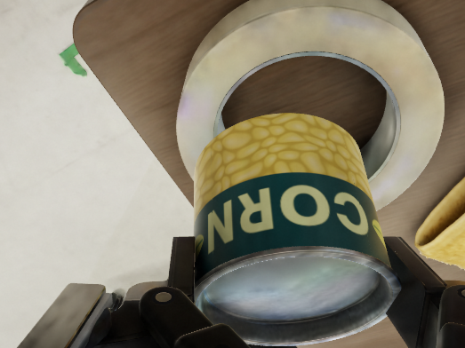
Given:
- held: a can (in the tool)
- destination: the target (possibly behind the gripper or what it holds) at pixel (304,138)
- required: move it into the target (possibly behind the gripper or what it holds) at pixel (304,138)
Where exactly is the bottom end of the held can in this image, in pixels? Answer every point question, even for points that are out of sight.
(276, 174)
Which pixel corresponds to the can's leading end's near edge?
(271, 112)
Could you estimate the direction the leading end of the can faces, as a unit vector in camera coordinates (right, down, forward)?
[0.00, -0.80, 0.59]
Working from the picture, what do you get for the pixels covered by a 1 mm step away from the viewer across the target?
1.9
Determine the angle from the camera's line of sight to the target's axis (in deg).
34
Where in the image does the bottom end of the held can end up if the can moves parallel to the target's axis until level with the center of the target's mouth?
(275, 129)
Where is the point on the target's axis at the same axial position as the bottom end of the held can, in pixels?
(308, 184)
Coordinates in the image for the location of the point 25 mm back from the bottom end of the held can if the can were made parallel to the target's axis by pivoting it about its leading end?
(277, 218)
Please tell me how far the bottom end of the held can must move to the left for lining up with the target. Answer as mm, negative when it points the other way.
-12.0
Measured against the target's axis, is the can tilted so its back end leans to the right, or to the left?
right
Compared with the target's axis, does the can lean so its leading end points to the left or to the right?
left
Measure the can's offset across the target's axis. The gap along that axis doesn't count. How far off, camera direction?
5.8 mm too close to the camera.
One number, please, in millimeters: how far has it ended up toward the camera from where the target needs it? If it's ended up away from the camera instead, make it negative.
+5.8 mm
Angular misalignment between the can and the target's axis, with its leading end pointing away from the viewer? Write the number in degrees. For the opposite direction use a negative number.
-12
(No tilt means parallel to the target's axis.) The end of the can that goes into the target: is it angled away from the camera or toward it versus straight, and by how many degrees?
Toward the camera, 12°
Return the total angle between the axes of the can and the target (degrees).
12
